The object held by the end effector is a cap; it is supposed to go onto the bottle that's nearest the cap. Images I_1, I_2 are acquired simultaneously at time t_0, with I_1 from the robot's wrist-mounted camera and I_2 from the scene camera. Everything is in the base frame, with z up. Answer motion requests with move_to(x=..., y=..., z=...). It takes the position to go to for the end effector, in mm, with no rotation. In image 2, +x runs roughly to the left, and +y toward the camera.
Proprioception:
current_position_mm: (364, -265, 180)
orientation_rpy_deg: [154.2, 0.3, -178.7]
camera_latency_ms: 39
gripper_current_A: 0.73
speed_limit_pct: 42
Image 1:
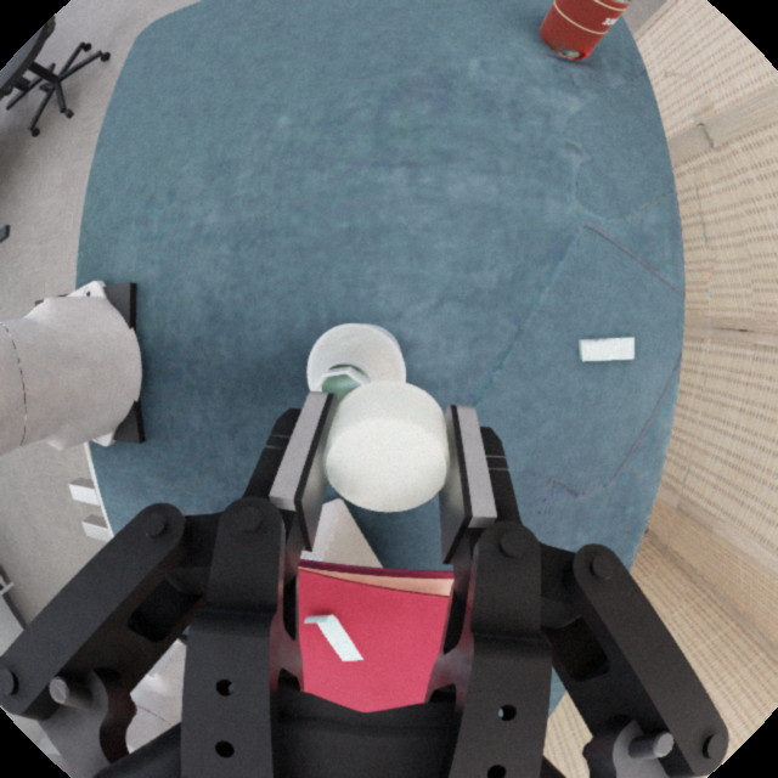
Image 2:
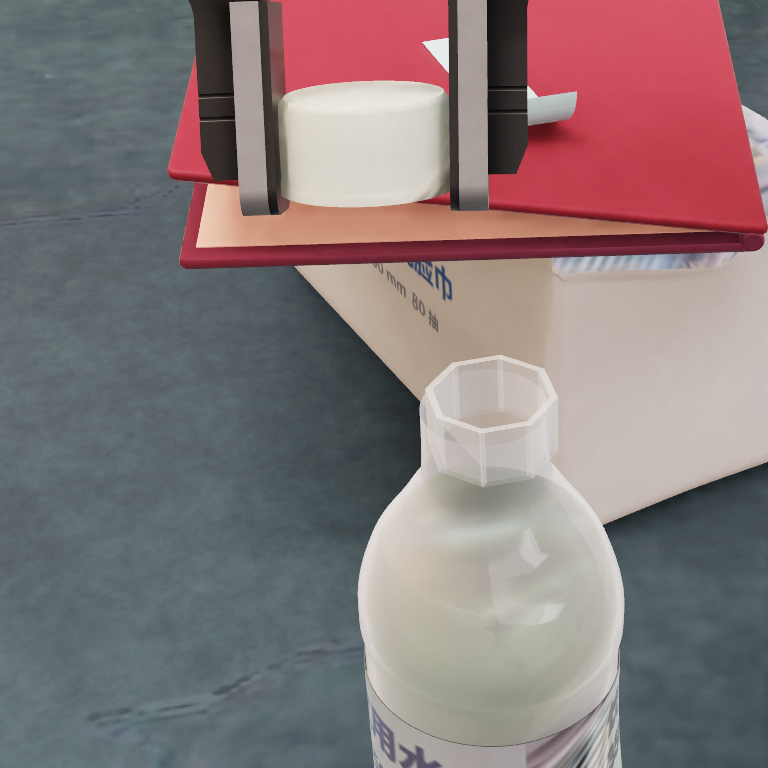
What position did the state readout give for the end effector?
(364, -265, 180)

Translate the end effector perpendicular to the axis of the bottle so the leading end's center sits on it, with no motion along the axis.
move_to(x=343, y=-270, z=180)

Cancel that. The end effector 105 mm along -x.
move_to(x=259, y=-265, z=180)
